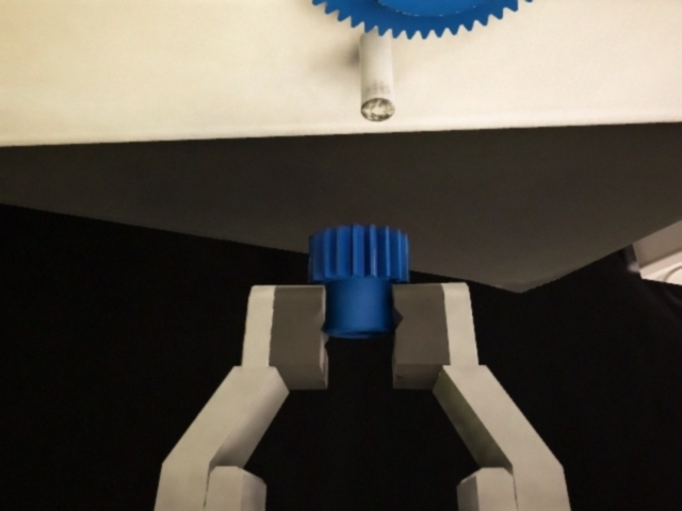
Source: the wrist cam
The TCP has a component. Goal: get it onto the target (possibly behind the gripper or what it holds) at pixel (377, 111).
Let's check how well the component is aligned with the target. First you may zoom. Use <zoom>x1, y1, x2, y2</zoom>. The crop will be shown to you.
<zoom>170, 60, 540, 430</zoom>
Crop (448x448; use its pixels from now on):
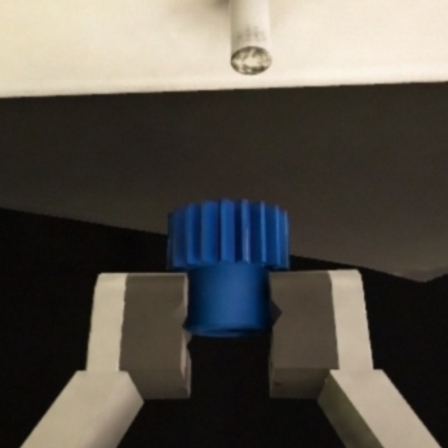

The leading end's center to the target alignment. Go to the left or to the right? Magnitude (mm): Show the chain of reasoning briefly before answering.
Leading end at (227, 217), target at (251, 62)
Gap along the axis ≈ 27.7 mm
Pushed straight on, it lands at (225, 93)
Its miss has a component of 26.4 px to the left
Scale that way ≈ 5.18 px/mm
Offset = 26.4 / 5.18 = 5.1 mm
=> right, 5.1 mm

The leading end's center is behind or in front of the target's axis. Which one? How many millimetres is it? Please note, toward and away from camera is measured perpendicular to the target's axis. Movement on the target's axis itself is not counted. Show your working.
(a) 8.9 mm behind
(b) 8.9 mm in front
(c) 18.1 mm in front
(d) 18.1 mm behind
Leading end at (227, 217), target at (251, 62)
Gap along the axis ≈ 27.7 mm
Pushed straight on, it lands at (225, 93)
Its miss has a component of 29.8 px away from the viewer
Scale that way ≈ 3.34 px/mm
Offset = 29.8 / 3.34 = 8.9 mm
=> a

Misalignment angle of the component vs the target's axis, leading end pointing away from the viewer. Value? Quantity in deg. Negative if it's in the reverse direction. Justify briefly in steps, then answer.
If it were straight, the component would be seen about 64° from end-on
It's seen about 73° from end-on
Its back end leans 73 - 64 = 9° away from the viewer, so its leading end points toward the viewer
=> -9
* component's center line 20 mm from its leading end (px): (228, 327)
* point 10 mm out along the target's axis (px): (252, 106)
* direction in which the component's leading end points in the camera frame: [0.00, -0.96, 0.27]
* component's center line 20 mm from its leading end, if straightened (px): (230, 323)
